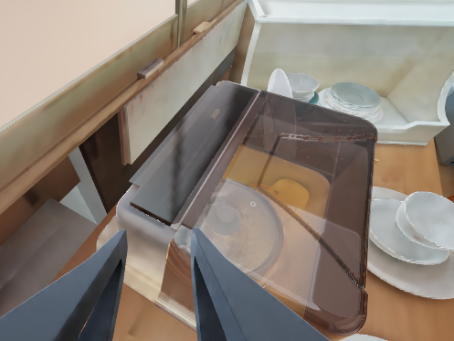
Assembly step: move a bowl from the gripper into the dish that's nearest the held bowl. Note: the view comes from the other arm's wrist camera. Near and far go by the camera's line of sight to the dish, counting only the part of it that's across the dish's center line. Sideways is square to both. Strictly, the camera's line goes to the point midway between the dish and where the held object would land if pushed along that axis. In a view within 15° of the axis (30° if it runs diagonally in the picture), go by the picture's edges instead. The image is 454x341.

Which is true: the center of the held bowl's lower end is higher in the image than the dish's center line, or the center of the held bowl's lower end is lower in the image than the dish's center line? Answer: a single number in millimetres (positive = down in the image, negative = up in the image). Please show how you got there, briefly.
Bottom at [407, 229], dish at [405, 228]
Gap along the axis ≈ 4.7 mm
Pushed straight in, it lands at [405, 230]
Its miss has a component of 2.1 px down in the image
Scale that way ≈ 0.61 px/mm
Offset = 2.1 / 0.61 = 3.4 mm
So: 3.4

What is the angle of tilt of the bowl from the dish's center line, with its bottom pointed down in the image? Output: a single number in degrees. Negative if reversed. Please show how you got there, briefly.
Bottom at [407, 229]
50 mm back along its center line: [434, 220]
If it were straight, that would be at [432, 217]
The difference has a component of 4.3 px down in the image
At about 0.71 px/mm, that's 4.3 / 0.71 = 6.1 mm
Its back end leans asin(6.1 / 50) = 7° that way, so its bottom points up in the image
So: -7

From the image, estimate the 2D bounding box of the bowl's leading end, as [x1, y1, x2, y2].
[393, 217, 421, 241]

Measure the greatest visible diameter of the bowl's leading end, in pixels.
32

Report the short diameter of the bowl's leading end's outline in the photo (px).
19

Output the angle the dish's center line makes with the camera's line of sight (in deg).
52
